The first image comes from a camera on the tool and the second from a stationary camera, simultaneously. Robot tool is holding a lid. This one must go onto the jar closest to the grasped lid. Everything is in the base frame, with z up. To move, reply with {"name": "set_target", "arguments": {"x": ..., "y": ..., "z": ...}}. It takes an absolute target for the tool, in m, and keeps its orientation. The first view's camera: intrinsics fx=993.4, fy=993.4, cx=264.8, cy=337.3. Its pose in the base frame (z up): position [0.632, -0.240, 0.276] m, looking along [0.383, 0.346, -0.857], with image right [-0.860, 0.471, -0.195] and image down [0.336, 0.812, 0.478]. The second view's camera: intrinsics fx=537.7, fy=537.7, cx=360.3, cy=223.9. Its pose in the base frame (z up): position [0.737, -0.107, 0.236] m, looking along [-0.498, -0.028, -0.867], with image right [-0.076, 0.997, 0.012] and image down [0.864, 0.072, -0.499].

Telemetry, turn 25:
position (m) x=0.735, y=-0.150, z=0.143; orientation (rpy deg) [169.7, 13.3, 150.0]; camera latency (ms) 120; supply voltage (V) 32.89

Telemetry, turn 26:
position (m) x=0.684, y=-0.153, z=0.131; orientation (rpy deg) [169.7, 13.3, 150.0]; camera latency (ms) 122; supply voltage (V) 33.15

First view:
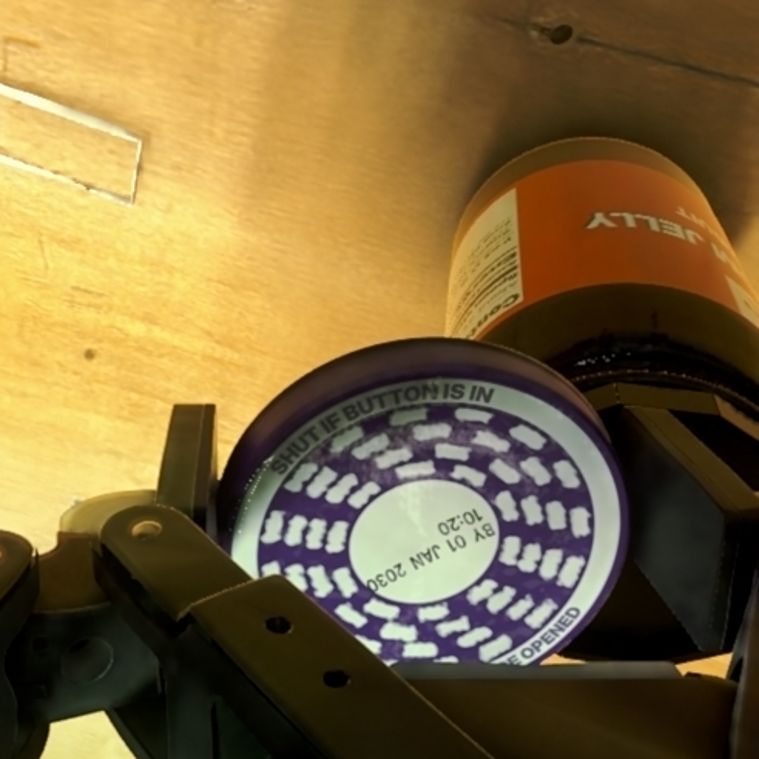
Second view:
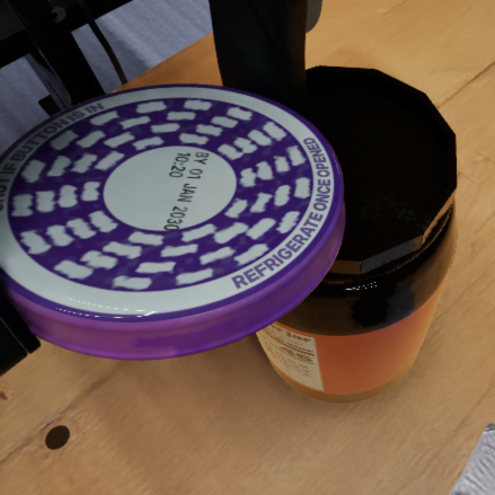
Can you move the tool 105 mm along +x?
{"name": "set_target", "arguments": {"x": 0.789, "y": -0.153, "z": 0.131}}
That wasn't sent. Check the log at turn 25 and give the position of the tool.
x=0.735, y=-0.150, z=0.143
